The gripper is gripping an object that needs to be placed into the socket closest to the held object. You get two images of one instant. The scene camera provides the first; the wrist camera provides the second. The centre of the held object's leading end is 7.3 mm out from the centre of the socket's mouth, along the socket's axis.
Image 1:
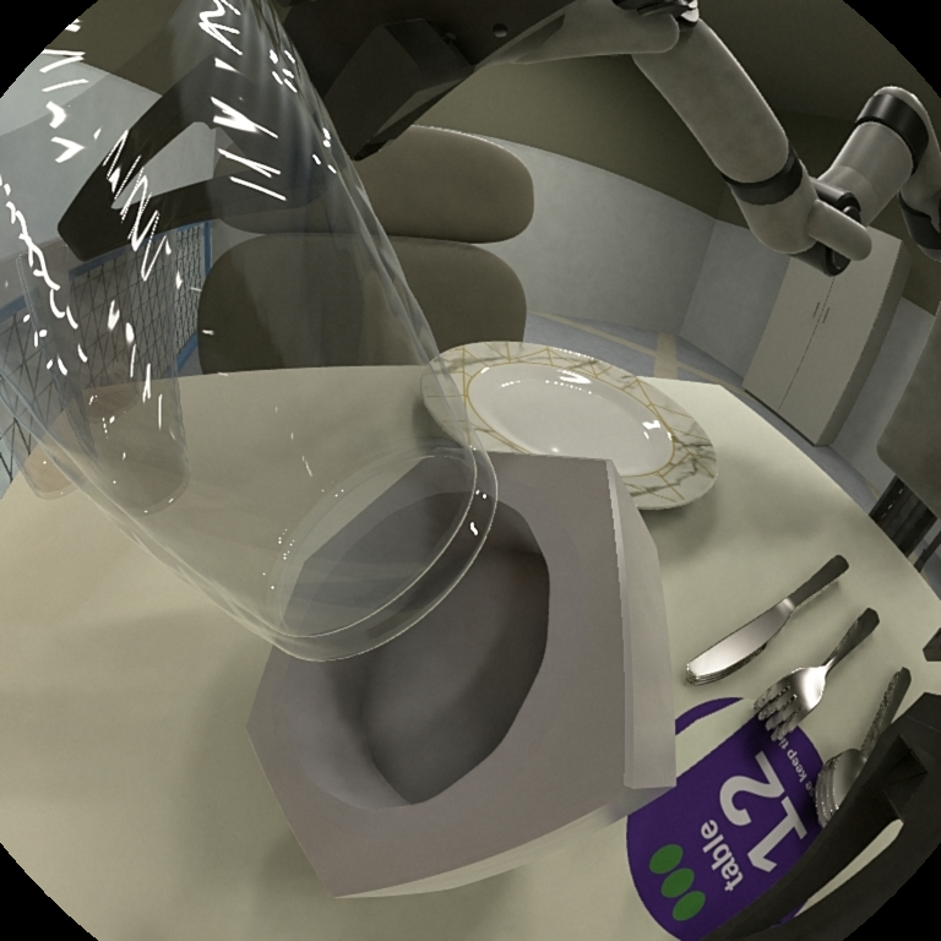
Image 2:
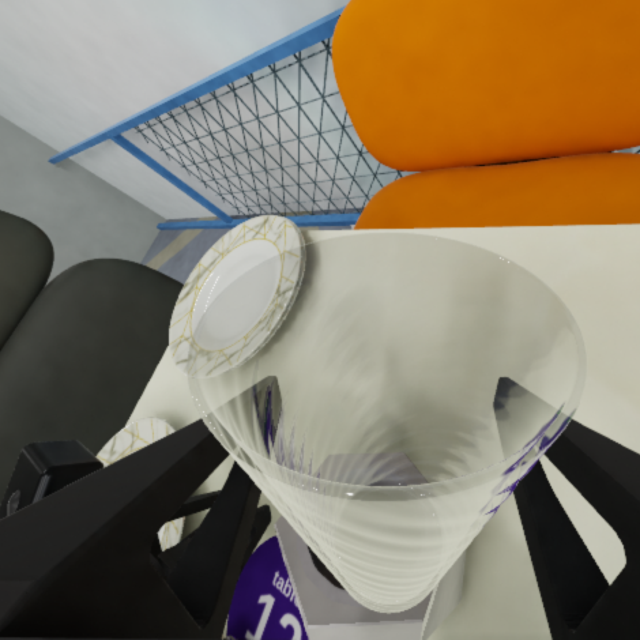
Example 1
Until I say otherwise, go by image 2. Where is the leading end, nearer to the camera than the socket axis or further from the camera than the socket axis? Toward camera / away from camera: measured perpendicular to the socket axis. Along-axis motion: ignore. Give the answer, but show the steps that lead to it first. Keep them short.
Image 2: leading end at [388, 538], socket at [366, 520]
Image 1: leading end at [371, 539], socket at [387, 632]
Let g be the gap along the axis, d the offset away from image 2's camera, and s the offset to the right in image 2
s ≈ 12.1 mm
In image 2 it looks -8.7 mm out along the axis: 0.48 g + 0.87 d - 0.05 s = -8.7
In image 1 it looks 12.2 mm out along the axis: 0.79 g + 0.08 d + 0.61 s = 12.2
Solving: g = 7.5 mm, d = -13.4 mm
Answer: nearer

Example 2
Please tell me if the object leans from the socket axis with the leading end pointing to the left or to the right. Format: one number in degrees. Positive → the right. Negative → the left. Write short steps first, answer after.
Leading end at [388, 538]
50 mm back along its center line: [388, 495]
If it were straight, that would be at [391, 477]
The difference has a component of 3.1 px to the left
At about 2.32 px/mm, that's 3.1 / 2.32 = 1.3 mm
Its rear end leans asin(1.3 / 50) = 1° that way, so its leading end points to the right
Answer: 1

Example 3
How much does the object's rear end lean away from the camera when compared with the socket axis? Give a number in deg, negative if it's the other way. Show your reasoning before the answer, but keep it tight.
Leading end at [388, 538]
50 mm back along its center line: [388, 495]
If it were straight, that would be at [391, 477]
The difference has a component of 17.5 px nearer to the camera
At about 2.21 px/mm, that's 17.5 / 2.21 = 7.9 mm
Its rear end leans asin(7.9 / 50) = 9° that way, so its leading end points further from the camera
Answer: -9

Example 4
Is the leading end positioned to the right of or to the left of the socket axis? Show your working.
Leading end at [388, 538], socket at [366, 520]
Gap along the axis ≈ 7.3 mm
Pushed straight in, it lands at [388, 546]
Its miss has a component of 22.3 px to the right
Scale that way ≈ 1.84 px/mm
Offset = 22.3 / 1.84 = 12.1 mm
Answer: right
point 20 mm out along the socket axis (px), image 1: [303, 580]
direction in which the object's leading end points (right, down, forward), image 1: [0.46, 0.73, 0.50]
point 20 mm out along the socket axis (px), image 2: [365, 498]
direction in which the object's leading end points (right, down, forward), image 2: [0.01, 0.79, 0.61]
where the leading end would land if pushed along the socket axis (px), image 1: [395, 557]

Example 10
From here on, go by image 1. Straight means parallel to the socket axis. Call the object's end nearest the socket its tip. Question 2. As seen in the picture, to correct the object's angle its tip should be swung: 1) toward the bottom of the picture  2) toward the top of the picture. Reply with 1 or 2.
2
